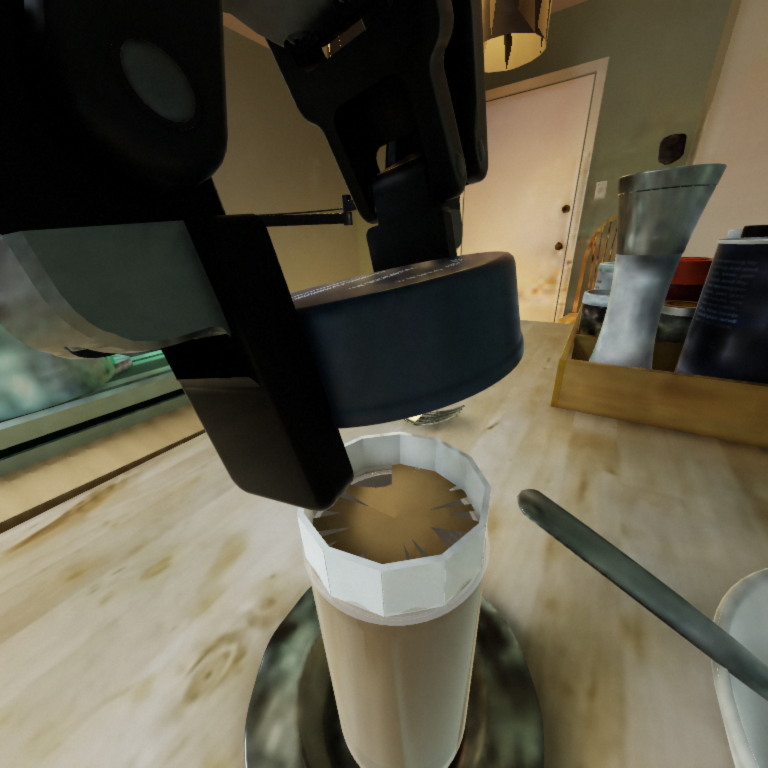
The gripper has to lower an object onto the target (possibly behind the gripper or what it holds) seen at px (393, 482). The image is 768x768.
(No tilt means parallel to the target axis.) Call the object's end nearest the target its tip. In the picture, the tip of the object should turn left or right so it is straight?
left

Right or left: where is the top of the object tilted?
left

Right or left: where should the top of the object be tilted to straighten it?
right

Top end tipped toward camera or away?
away

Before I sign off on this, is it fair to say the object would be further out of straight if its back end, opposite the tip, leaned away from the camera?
Yes
